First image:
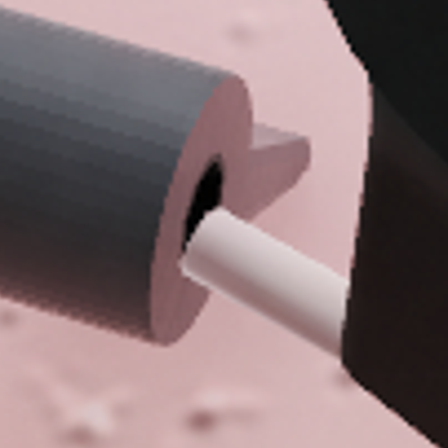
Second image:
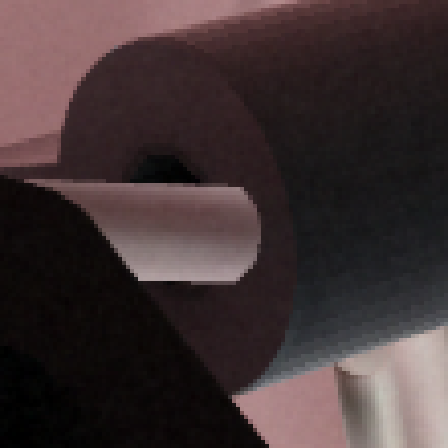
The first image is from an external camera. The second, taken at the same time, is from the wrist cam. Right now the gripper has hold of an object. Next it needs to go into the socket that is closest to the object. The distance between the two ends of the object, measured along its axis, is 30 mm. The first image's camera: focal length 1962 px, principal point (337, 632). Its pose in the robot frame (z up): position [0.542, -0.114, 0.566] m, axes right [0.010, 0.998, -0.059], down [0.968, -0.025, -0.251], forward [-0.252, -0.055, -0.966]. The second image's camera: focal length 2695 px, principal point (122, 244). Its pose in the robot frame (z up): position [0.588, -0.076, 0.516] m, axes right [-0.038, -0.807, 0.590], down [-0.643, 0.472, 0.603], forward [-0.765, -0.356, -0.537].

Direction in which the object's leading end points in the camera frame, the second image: [0.81, 0.02, 0.58]
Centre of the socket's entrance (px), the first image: (203, 213)
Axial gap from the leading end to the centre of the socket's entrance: 2.0 mm
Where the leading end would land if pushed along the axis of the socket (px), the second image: (264, 225)
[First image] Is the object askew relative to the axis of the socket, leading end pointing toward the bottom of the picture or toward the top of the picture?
Up
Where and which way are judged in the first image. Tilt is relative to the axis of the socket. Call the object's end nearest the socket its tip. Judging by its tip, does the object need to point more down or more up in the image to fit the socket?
down
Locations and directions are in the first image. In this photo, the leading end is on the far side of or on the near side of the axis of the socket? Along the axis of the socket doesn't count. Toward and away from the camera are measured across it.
Near side
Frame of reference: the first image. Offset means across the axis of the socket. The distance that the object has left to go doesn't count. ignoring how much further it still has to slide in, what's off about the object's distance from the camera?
it's too close
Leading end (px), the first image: (196, 238)
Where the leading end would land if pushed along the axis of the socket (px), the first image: (168, 229)
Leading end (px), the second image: (235, 234)
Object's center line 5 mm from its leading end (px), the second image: (157, 232)
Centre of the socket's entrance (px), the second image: (171, 222)
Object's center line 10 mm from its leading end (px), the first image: (324, 309)
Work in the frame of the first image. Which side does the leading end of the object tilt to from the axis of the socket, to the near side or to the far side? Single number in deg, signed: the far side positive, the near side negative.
-6
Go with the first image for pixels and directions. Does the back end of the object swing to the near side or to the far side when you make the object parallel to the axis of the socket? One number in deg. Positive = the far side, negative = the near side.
-6
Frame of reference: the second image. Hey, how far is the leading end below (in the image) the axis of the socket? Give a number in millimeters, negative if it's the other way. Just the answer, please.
1.6
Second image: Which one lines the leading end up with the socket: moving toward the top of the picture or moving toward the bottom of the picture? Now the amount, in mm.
Up, 1.6 mm
